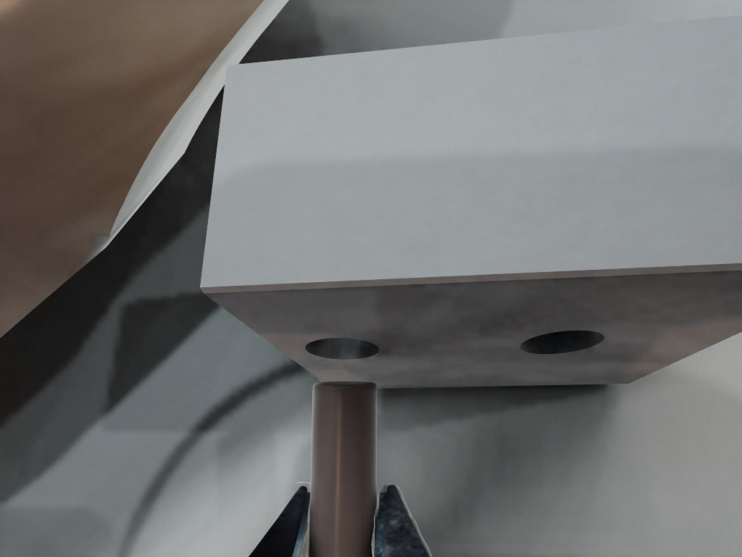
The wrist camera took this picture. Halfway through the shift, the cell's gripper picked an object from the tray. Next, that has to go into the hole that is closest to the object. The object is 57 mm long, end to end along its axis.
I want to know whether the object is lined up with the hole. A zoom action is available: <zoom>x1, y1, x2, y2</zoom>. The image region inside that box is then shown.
<zoom>170, 267, 460, 557</zoom>
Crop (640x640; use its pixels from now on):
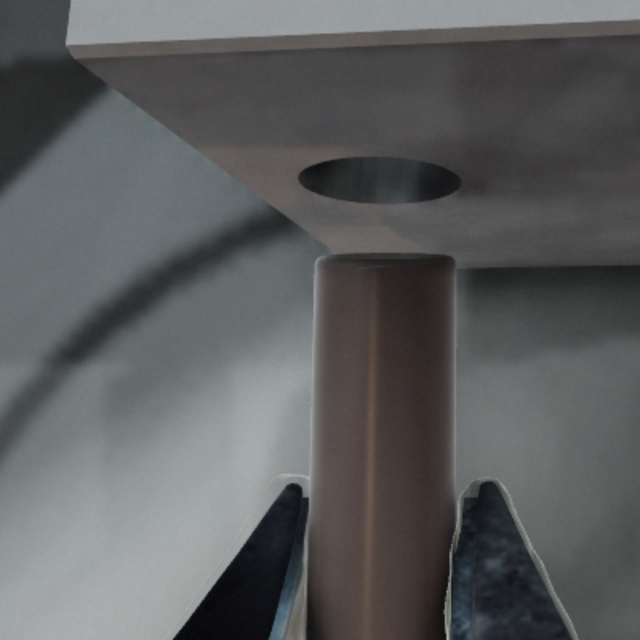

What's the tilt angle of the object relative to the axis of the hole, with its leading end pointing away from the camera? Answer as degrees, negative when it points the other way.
-11

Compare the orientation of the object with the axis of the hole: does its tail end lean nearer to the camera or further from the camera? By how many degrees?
Further, 11°
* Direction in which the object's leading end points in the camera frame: [0.00, -0.99, 0.16]
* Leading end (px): (386, 255)
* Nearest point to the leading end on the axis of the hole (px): (379, 251)

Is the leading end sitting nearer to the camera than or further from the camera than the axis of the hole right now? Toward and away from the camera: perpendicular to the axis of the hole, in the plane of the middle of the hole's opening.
Further

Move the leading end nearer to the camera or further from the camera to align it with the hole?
Nearer
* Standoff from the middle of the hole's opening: 6 mm

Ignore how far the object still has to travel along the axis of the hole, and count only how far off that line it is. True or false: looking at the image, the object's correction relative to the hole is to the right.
False

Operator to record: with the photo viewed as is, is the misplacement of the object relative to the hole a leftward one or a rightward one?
Rightward
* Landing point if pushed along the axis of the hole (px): (387, 187)
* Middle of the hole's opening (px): (380, 182)
